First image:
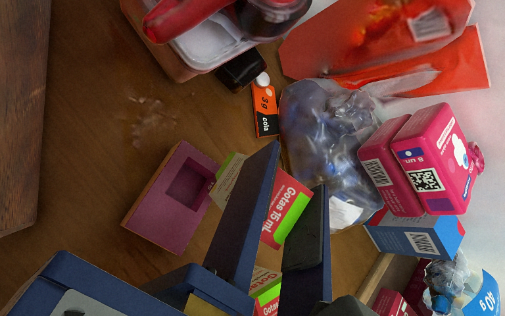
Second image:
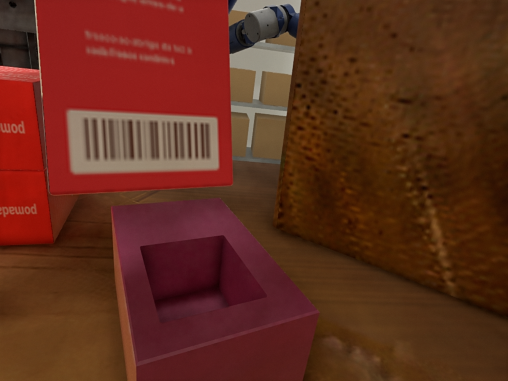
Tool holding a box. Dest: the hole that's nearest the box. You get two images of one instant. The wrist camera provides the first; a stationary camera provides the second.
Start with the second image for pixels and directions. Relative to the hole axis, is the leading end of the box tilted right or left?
right
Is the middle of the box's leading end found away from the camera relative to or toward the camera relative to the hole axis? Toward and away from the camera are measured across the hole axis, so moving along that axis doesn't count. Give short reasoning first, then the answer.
The second image: leading end at [138, 185], hole at [198, 269]
The first image: leading end at [234, 180], hole at [192, 184]
Let g be the gap along the axis, d the offset away from the second image's camera, and s the offset to the right in the second image
s ≈ -17.3 mm
In the second image it looks 19.4 mm out along the axis: 0.81 g + 0.59 d + 0.06 s = 19.4
In the first image it looks 33.8 mm out along the axis: 0.32 g - 0.84 d - 0.45 s = 33.8
Solving: g = 37.4 mm, d = -16.7 mm
=> toward
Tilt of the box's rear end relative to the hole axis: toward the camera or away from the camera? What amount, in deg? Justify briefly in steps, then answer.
If it were straight, the box would be seen about 68° from end-on
It's seen about 87° from end-on
Its rear end leans 87 - 68 = 19° away from the camera, so its leading end points toward the camera
=> 19° away
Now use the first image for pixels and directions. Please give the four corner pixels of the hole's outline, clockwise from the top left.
[188, 156], [217, 175], [196, 212], [164, 193]
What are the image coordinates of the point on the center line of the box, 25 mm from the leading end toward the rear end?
[242, 186]
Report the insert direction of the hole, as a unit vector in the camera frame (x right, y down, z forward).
[-0.49, 0.17, 0.85]
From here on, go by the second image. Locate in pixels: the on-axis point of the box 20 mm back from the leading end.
[134, 101]
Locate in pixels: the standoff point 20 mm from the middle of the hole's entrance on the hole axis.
[202, 218]
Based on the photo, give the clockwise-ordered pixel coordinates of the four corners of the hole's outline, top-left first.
[139, 246], [223, 234], [268, 296], [159, 323]
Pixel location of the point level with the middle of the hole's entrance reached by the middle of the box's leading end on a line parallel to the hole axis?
[140, 307]
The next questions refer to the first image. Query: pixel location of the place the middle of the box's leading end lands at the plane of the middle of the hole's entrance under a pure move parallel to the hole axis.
[216, 184]
